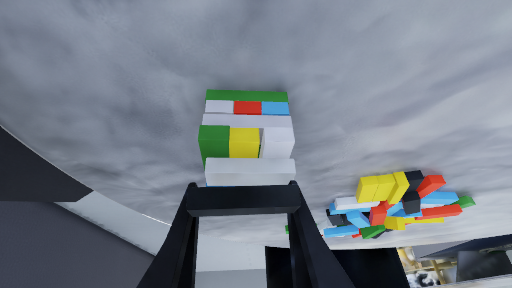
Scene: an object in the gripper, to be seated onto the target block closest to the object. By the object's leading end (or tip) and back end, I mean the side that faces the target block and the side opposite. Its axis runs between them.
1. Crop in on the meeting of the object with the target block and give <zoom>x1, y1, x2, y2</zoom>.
<zoom>150, 60, 330, 240</zoom>
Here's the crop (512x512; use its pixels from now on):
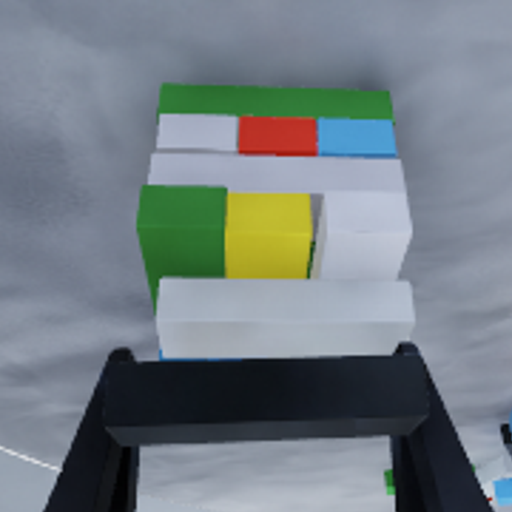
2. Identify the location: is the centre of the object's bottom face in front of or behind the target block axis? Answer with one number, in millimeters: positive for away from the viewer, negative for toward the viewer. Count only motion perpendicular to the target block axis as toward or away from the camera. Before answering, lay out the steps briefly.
Leading end at (267, 371), target block at (267, 257)
Gap along the axis ≈ 23.7 mm
Pushed straight on, it lands at (266, 257)
Its miss has a component of 0.5 px away from the viewer
Scale that way ≈ 2.9 px/mm
Offset = 0.5 / 2.9 = 0.2 mm
So: 0.2
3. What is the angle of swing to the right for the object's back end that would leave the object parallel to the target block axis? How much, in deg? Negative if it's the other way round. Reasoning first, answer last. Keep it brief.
Leading end at (267, 371)
10 mm back along its center line: (268, 430)
If it were straight, that would be at (267, 428)
The difference has a component of 1.2 px to the right
At about 6.07 px/mm, that's 1.2 / 6.07 = 0.2 mm
Its back end leans asin(0.2 / 10) = 1° that way, so its leading end points to the left
So: -1
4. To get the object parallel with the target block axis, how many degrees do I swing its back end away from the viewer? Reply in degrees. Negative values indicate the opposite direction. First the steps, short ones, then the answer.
If it were straight, the object would be seen about 66° from end-on
It's seen about 73° from end-on
Its back end leans 73 - 66 = 7° away from the viewer, so its leading end points toward the viewer
So: -7
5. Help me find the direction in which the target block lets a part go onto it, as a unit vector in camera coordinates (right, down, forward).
[-0.04, -0.81, 0.58]
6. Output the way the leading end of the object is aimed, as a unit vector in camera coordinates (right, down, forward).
[-0.05, -0.88, 0.47]
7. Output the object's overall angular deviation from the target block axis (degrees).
8°
